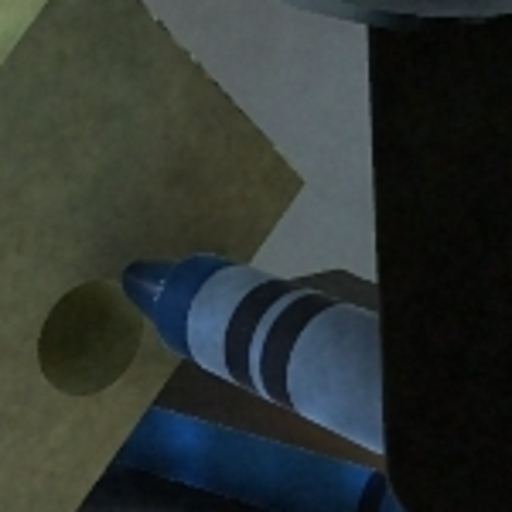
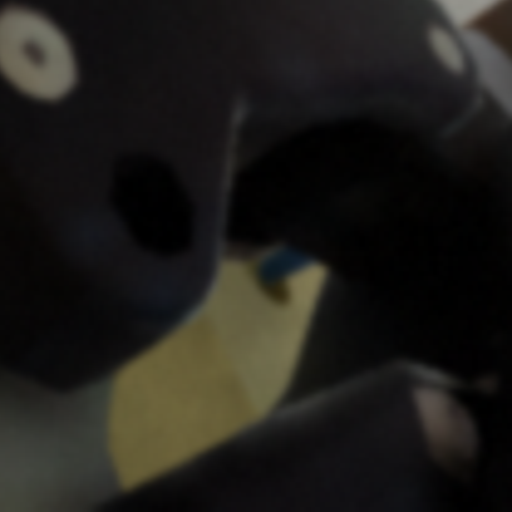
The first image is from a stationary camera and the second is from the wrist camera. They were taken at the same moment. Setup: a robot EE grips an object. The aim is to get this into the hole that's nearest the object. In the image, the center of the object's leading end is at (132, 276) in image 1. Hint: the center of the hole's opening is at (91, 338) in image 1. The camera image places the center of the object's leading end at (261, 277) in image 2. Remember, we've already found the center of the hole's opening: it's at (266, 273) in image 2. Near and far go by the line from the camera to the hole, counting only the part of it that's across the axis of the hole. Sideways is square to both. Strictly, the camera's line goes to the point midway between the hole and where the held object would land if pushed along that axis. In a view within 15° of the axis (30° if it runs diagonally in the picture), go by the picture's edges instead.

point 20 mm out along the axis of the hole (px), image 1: (244, 434)
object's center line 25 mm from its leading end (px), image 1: (346, 368)
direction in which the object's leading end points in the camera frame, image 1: [-0.61, -0.30, 0.74]
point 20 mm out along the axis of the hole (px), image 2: (373, 184)
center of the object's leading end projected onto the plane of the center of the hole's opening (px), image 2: (252, 284)
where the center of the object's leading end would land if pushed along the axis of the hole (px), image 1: (121, 270)

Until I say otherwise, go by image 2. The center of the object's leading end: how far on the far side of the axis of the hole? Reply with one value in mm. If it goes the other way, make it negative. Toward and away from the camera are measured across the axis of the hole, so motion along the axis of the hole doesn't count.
-6

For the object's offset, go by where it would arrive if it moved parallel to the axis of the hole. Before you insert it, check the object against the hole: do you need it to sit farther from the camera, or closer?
Farther

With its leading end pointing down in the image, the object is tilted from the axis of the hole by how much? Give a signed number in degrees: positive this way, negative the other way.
-1

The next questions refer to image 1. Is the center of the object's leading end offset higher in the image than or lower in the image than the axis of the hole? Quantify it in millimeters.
higher, 6 mm

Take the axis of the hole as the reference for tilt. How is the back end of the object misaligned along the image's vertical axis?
Tilted up

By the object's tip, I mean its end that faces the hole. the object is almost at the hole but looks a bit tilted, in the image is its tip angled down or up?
its tip is angled down.
